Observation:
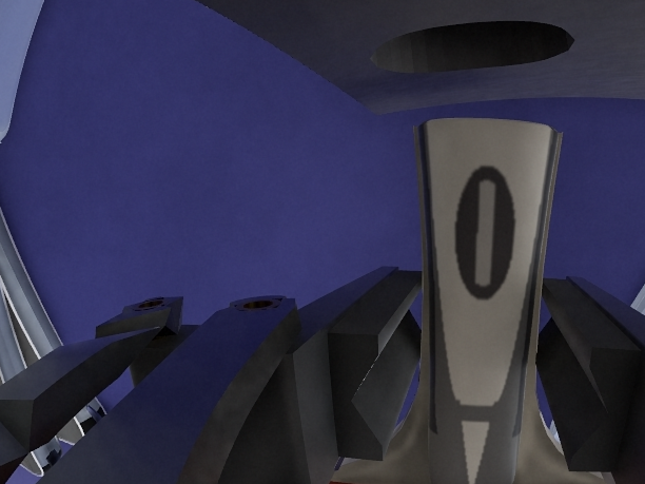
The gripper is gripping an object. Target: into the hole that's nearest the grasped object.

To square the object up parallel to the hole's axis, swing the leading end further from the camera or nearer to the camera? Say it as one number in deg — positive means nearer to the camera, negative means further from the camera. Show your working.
If it were straight, the object would be seen about 81° from end-on
It's seen about 79° from end-on
Its rear end leans 81 - 79 = 2° nearer to the camera, so its leading end points further from the camera
=> 2

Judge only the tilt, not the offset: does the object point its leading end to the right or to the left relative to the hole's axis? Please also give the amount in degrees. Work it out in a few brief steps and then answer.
Leading end at [488, 127]
50 mm back along its center line: [480, 327]
If it were straight, that would be at [505, 325]
The difference has a component of 25.8 px to the left
At about 3.89 px/mm, that's 25.8 / 3.89 = 6.6 mm
Its rear end leans asin(6.6 / 50) = 8° that way, so its leading end points to the right
=> Right, 8 degrees

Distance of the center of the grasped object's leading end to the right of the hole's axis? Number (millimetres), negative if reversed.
1.2

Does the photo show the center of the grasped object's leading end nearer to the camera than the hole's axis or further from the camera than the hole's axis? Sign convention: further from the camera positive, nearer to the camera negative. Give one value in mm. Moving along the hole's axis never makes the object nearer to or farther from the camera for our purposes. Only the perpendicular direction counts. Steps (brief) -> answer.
Leading end at [488, 127], hole at [472, 49]
Gap along the axis ≈ 13.8 mm
Pushed straight in, it lands at [481, 74]
Its miss has a component of 26.1 px further from the camera
Scale that way ≈ 1.32 px/mm
Offset = 26.1 / 1.32 = 19.8 mm
=> 19.8
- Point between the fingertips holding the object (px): [480, 313]
